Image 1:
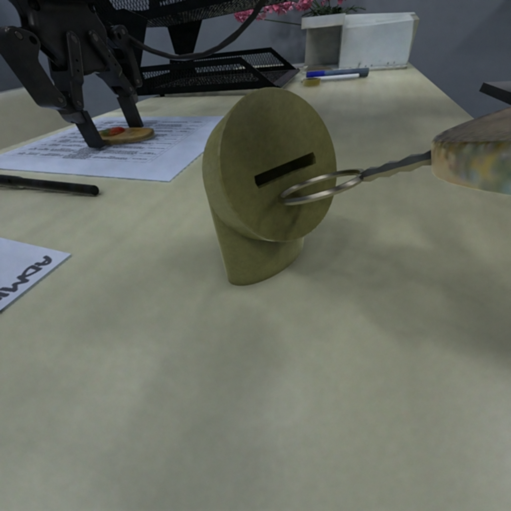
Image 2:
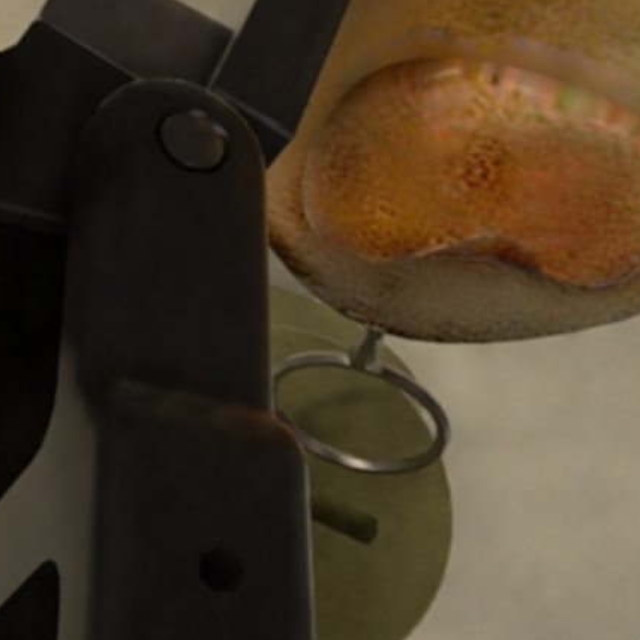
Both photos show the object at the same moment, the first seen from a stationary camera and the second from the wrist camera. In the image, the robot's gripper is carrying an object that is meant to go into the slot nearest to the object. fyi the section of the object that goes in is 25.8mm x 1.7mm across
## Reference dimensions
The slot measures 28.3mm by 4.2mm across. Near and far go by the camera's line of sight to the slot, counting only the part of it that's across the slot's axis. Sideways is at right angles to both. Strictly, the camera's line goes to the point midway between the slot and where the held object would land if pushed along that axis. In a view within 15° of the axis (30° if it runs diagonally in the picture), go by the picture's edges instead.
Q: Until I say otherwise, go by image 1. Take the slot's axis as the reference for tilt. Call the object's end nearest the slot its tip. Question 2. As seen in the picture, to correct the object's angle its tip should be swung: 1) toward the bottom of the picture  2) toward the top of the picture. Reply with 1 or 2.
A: 1
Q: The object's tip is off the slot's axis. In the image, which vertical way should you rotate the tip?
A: Down
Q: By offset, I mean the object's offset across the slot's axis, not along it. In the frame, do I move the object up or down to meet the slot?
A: up
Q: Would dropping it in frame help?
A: No
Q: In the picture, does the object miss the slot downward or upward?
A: It misses downward in the picture.
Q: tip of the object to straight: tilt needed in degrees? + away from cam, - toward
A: -2°
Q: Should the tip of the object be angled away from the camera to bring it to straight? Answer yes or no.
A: no
